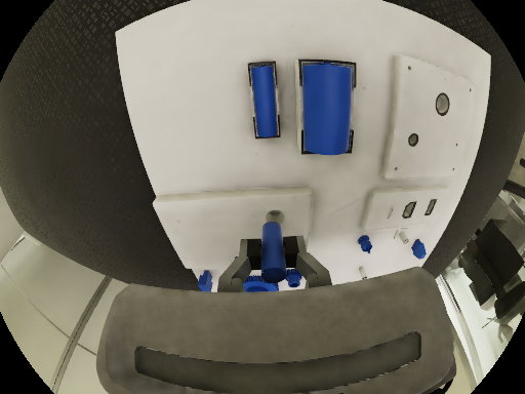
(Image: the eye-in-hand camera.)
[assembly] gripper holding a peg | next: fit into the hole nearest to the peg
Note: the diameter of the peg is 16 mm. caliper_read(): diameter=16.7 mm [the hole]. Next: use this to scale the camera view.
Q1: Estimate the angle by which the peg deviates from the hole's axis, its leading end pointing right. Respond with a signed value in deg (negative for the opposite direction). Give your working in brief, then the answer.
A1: Leading end at (271, 228)
30 mm back along its center line: (273, 255)
If it were straight, that would be at (272, 258)
The difference has a component of 0.9 px right
At about 1.44 px/mm, that's 0.9 / 1.44 = 0.6 mm
Its tail end leans asin(0.6 / 30) = 1° that way, so its leading end points left
Final answer: -1
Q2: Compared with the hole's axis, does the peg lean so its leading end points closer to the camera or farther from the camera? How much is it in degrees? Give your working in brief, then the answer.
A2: If it were straight, the peg would be seen about 44° from end-on
It's seen about 38° from end-on
Its tail end leans 44 - 38 = 6° closer to the camera, so its leading end points farther from the camera
Final answer: farther, 6 degrees
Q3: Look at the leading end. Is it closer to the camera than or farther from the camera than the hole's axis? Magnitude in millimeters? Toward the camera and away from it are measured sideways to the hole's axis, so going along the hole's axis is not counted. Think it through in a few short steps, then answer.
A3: Leading end at (271, 228), hole at (275, 217)
Gap along the axis ≈ 19.3 mm
Pushed straight in, it lands at (271, 213)
Its miss has a component of 3.8 px closer to the camera
Scale that way ≈ 0.86 px/mm
Offset = 3.8 / 0.86 = 4.4 mm
Final answer: closer, 4.4 mm
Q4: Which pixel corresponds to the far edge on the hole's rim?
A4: (275, 224)
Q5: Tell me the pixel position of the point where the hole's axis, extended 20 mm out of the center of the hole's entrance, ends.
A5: (275, 233)
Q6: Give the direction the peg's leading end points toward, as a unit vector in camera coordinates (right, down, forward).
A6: [0.01, -0.47, 0.88]
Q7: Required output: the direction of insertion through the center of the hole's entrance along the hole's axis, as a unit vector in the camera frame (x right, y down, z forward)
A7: [0.02, -0.56, 0.83]
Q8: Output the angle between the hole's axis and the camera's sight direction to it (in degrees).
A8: 40 degrees
